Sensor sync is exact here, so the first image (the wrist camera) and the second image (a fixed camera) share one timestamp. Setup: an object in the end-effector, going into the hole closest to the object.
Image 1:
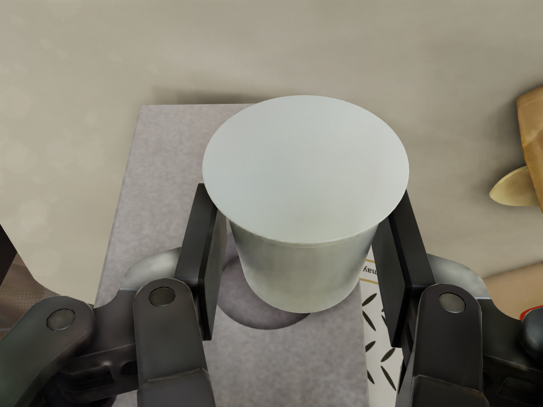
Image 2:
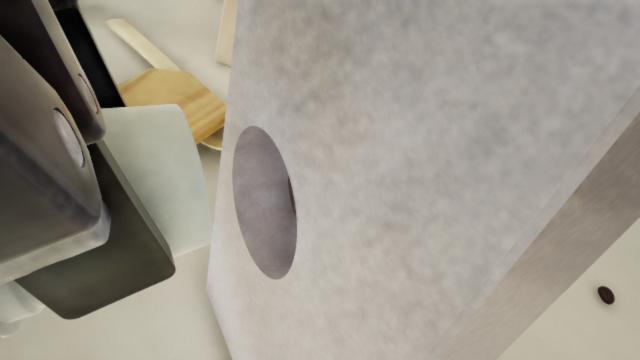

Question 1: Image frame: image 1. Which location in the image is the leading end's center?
(301, 259)
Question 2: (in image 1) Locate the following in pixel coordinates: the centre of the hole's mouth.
(268, 270)
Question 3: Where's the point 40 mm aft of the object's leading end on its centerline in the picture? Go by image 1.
(304, 171)
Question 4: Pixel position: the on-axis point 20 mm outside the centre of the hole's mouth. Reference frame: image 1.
(265, 243)
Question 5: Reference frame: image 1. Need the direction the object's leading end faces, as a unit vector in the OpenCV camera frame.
[0.03, 0.64, 0.77]
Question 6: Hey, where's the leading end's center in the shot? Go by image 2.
(191, 175)
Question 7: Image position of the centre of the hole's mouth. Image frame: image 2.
(259, 203)
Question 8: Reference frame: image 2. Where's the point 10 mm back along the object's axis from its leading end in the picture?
(151, 183)
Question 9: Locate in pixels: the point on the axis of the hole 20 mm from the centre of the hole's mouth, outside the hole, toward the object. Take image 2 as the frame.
(184, 217)
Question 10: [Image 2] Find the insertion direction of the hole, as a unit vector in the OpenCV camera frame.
[0.85, -0.14, 0.51]
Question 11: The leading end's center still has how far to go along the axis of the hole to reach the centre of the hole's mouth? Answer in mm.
15.2 mm
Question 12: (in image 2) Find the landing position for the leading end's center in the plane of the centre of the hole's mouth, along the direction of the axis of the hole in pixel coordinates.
(246, 168)
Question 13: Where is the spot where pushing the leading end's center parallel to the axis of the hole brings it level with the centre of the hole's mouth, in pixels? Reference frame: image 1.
(301, 279)
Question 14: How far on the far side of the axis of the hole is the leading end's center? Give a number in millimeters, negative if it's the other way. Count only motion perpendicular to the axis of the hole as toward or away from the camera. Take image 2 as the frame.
+5.9
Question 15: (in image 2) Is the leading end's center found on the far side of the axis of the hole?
Yes
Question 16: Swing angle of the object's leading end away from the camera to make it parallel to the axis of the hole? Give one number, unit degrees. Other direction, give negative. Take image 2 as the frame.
+5
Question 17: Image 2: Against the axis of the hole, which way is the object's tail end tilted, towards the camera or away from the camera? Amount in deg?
Away, 5°
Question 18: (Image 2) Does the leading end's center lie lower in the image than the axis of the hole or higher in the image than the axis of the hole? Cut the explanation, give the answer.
Higher
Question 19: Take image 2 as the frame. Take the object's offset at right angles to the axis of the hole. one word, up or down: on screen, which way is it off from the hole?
up
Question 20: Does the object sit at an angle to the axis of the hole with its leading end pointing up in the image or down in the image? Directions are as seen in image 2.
Up
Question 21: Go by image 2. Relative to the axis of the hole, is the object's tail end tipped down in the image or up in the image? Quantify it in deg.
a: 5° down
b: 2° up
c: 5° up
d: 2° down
a
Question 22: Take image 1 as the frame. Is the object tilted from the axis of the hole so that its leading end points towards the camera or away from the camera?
Towards
